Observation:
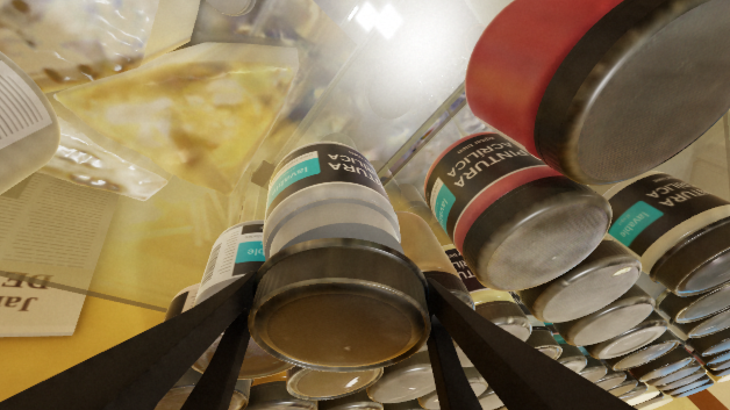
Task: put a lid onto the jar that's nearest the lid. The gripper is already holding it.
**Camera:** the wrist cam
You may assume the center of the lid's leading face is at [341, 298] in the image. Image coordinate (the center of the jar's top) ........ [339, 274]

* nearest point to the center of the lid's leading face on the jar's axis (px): [342, 297]
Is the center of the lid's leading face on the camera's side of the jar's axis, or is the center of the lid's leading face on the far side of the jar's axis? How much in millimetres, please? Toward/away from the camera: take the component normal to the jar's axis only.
far side, 0.9 mm
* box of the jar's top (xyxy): [267, 222, 404, 313]
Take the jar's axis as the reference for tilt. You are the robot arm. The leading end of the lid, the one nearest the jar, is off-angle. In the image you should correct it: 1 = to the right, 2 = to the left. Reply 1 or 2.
2
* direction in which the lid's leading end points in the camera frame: [0.01, -0.61, 0.79]
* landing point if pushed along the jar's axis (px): [337, 276]
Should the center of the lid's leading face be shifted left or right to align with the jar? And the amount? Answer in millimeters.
right, 0.8 mm
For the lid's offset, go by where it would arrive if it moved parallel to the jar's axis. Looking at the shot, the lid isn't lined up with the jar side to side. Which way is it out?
Left
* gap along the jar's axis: 11.7 mm
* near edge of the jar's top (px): [330, 223]
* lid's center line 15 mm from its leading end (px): [339, 334]
